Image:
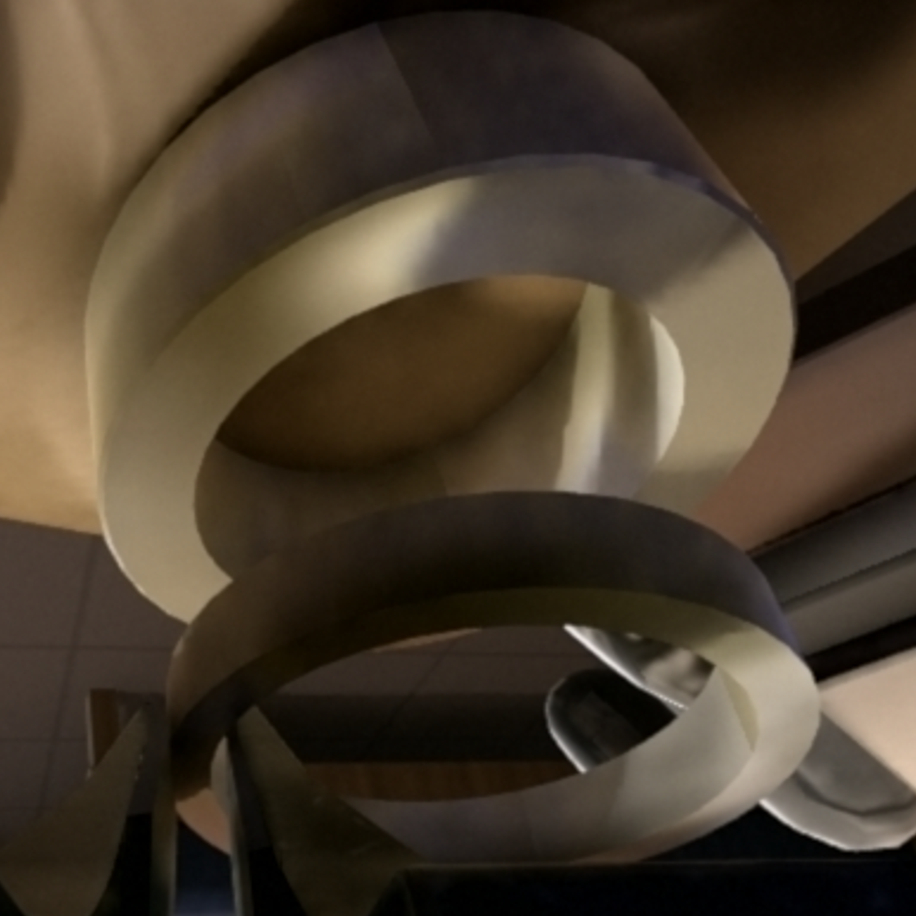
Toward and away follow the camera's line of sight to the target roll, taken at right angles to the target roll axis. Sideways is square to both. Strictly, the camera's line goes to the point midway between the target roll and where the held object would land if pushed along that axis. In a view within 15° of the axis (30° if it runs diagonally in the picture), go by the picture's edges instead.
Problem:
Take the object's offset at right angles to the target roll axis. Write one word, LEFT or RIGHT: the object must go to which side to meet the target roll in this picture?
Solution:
RIGHT
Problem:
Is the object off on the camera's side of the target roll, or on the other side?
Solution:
the other side
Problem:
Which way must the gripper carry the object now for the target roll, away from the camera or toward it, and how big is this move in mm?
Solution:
Toward the camera, 12.9 mm.
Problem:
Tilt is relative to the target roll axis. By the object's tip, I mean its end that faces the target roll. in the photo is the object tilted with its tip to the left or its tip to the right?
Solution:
right
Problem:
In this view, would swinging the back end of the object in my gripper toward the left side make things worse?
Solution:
Yes
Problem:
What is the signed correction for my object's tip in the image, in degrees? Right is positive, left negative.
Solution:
-6°
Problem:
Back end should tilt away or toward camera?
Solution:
away
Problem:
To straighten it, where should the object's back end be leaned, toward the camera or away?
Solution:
It should be leaned away from the camera.
